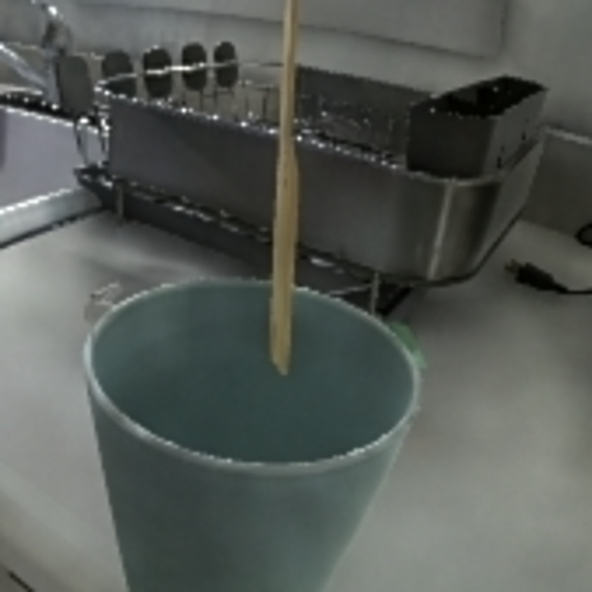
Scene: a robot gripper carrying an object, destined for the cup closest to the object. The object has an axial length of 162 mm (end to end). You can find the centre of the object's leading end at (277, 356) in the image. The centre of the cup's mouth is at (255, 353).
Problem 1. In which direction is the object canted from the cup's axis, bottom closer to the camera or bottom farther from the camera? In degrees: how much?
13° closer

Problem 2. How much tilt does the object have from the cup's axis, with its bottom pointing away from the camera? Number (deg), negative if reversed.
-13

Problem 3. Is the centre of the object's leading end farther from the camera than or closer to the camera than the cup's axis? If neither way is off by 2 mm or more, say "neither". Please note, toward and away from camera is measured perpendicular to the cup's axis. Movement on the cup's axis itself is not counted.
closer

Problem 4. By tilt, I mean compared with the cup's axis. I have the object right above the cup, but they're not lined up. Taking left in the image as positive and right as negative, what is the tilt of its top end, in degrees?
4°

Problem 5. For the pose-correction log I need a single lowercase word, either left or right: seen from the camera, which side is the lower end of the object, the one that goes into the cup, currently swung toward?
right
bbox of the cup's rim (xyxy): [91, 280, 413, 462]
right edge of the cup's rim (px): (414, 373)
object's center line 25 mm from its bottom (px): (284, 256)
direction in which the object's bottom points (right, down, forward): [-0.04, 0.98, 0.20]
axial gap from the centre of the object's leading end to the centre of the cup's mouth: 4.6 mm
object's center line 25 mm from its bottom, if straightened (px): (290, 264)
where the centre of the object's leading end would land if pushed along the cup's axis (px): (274, 372)
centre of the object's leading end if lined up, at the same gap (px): (257, 338)
